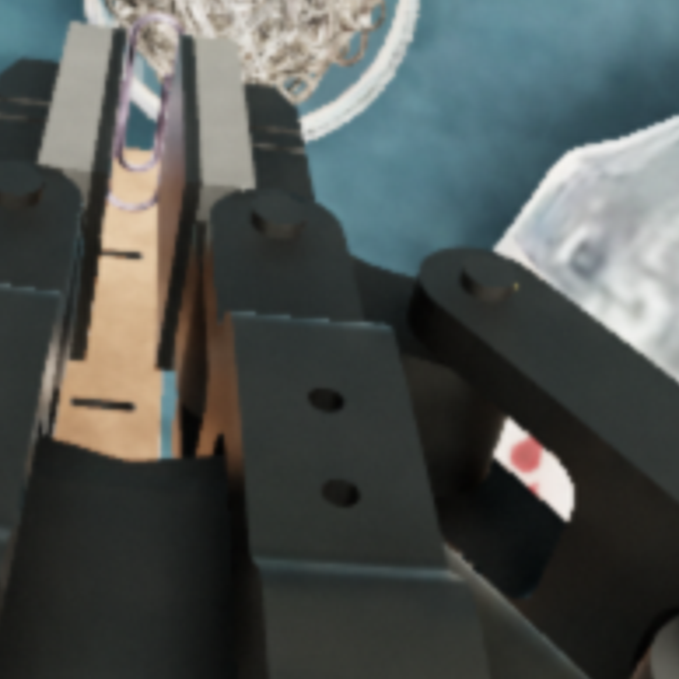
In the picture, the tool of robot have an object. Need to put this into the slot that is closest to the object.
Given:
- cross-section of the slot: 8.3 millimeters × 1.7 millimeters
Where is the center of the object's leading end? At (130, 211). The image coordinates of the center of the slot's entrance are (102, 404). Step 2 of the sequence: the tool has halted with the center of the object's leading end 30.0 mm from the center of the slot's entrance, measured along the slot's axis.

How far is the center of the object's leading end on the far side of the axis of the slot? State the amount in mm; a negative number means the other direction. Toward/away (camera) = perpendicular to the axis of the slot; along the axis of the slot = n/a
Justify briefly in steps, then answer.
Leading end at (130, 211), slot at (102, 404)
Gap along the axis ≈ 30.0 mm
Pushed straight in, it lands at (109, 380)
Its miss has a component of 24.9 px away from the camera
Scale that way ≈ 5.02 px/mm
Offset = 24.9 / 5.02 = 5.0 mm
So: 5.0
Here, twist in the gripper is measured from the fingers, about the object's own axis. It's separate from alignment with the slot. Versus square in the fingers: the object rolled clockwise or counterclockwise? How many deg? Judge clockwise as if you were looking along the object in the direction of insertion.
1° counterclockwise
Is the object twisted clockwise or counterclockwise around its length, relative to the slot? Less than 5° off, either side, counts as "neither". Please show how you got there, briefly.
Across its leading end, its midline runs from (106, 208) to (153, 213)
Matched to the slot, that would run from (106, 208) to (153, 213)
So it's rolled about 0°
So: neither
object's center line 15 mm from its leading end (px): (143, 113)
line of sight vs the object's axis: 52°
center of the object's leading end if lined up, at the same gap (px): (123, 234)
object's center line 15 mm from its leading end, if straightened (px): (141, 112)
